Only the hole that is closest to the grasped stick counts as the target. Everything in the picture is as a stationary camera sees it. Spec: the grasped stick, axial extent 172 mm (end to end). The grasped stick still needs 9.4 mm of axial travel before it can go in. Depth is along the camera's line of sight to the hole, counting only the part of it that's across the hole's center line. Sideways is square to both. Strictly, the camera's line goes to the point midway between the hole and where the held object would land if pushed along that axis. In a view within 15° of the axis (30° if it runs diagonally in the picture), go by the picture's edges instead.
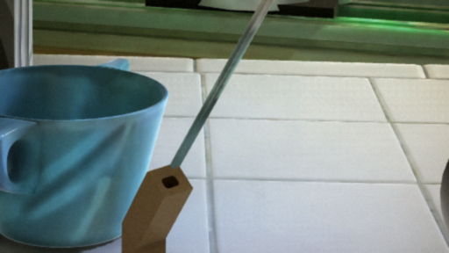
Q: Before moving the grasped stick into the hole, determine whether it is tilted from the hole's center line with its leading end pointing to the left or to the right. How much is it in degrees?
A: left, 1°

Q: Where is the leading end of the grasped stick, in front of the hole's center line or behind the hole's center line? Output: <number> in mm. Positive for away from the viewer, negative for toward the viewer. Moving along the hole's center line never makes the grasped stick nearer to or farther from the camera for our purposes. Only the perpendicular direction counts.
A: 1

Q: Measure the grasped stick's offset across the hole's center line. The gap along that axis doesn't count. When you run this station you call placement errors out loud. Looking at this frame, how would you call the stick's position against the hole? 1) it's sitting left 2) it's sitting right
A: 1
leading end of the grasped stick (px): (175, 165)
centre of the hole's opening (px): (170, 182)
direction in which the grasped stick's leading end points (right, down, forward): [-0.34, 0.58, 0.74]
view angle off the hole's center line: 39°
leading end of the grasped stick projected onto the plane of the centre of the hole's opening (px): (168, 178)
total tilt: 1°
